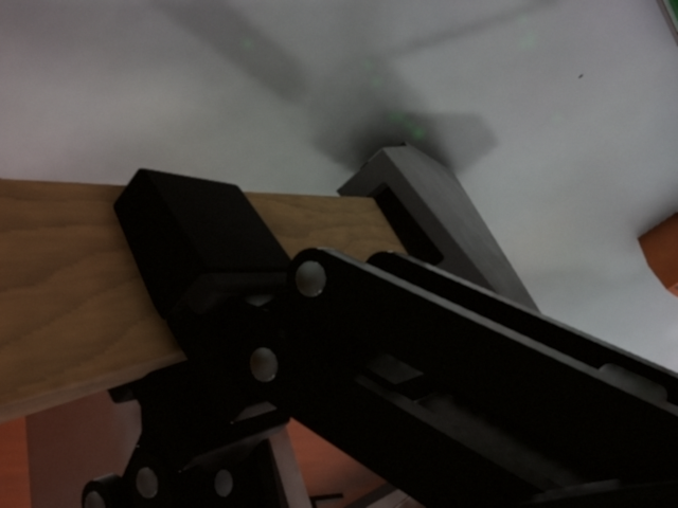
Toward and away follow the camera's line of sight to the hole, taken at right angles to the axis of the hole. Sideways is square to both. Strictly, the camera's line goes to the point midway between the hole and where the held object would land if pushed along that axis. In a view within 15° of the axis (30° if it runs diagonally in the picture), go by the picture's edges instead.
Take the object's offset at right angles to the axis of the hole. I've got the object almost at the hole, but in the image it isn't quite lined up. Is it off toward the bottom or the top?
bottom
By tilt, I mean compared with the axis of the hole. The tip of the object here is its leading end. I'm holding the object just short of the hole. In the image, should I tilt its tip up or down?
Up
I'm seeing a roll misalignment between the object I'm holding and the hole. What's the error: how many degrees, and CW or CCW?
3.9° CW
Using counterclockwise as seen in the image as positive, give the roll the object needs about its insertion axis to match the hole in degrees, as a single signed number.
3.9
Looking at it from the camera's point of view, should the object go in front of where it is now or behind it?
front
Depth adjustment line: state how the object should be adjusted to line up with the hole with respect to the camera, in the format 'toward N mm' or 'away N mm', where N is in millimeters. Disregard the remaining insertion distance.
toward 1 mm
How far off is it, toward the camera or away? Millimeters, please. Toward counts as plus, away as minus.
-1 mm
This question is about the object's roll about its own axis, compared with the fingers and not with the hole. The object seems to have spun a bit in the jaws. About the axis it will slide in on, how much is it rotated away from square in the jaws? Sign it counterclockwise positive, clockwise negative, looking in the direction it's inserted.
-9.9°
